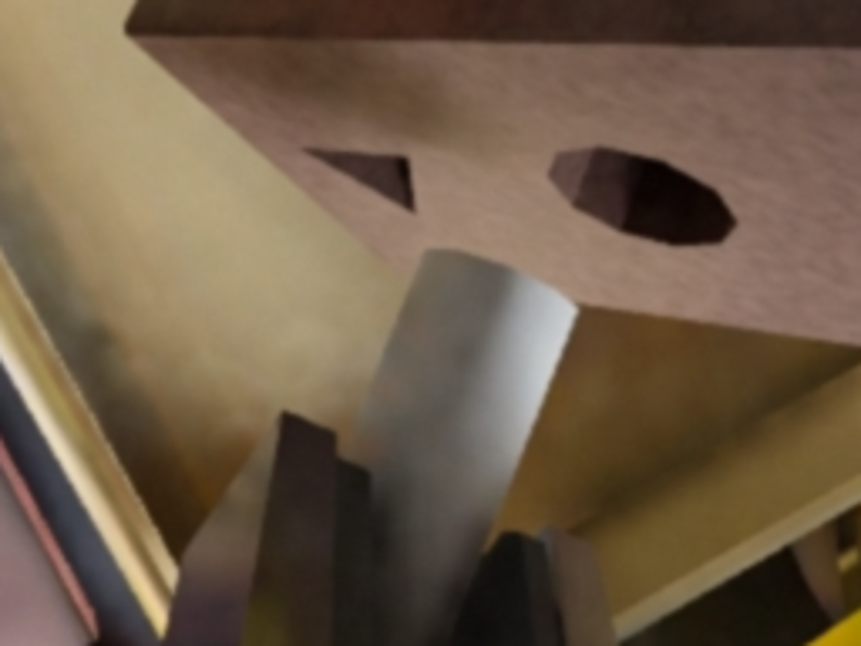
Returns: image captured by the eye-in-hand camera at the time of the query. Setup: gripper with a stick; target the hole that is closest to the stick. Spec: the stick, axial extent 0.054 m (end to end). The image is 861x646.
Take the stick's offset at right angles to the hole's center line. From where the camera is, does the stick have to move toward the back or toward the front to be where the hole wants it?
back
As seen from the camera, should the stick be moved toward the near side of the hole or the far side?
far
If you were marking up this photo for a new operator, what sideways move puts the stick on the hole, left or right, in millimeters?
Right, 8 mm
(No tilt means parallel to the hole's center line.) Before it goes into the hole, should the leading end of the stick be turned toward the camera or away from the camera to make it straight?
away
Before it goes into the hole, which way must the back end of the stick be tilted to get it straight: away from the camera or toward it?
The back end must be tilted 5° toward the camera.
